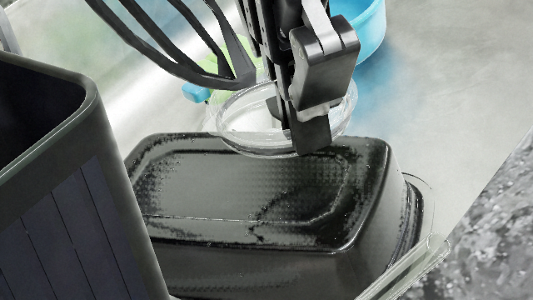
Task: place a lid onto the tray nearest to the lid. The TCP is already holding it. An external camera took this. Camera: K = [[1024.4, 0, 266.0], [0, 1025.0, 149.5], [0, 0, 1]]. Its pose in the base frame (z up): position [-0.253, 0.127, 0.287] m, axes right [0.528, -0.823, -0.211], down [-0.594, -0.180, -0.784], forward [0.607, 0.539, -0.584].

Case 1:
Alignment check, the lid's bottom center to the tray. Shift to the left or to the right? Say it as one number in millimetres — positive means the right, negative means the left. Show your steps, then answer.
Bottom at [284, 120], tray at [235, 184]
Gap along the axis ≈ 37.4 mm
Pushed straight on, it lands at [296, 168]
Its miss has a component of 63.2 px to the right
Scale that way ≈ 1.61 px/mm
Offset = 63.2 / 1.61 = 39.3 mm
=> -39.3
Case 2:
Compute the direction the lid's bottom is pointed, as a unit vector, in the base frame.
[-0.06, 0.03, -1.00]
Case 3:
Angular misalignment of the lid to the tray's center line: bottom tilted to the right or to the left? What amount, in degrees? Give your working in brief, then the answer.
Bottom at [284, 120]
10 mm back along its center line: [282, 105]
If it were straight, that would be at [281, 106]
The difference has a component of 1.1 px to the right
At about 1.69 px/mm, that's 1.1 / 1.69 = 0.7 mm
Its top leans asin(0.7 / 10) = 4° that way, so its bottom points to the left
=> Left, 4 deg
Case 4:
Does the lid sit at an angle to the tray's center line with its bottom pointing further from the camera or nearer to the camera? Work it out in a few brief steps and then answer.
If it were straight, the lid would be seen about 56° from end-on
It's seen about 58° from end-on
Its top leans 58 - 56 = 2° further from the camera, so its bottom points nearer to the camera
=> Nearer
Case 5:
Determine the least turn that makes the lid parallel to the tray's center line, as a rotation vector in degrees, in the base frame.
[-2, -4, 0]
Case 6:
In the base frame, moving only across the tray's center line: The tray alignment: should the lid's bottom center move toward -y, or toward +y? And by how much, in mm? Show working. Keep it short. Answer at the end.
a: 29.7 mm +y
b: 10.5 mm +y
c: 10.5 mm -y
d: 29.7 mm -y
Move to the right ≈ -39.1 mm, along [0.67, -0.74, 0.00]
Move further from the camera ≈ 1.2 mm, along [0.74, 0.67, 0.00]
y: -39.1 × -0.74 + 1.2 × 0.67 = 29.7 mm
=> a
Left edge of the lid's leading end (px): [219, 134]
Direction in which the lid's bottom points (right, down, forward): [0.15, 0.82, 0.56]
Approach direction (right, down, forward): [0.21, 0.78, 0.58]
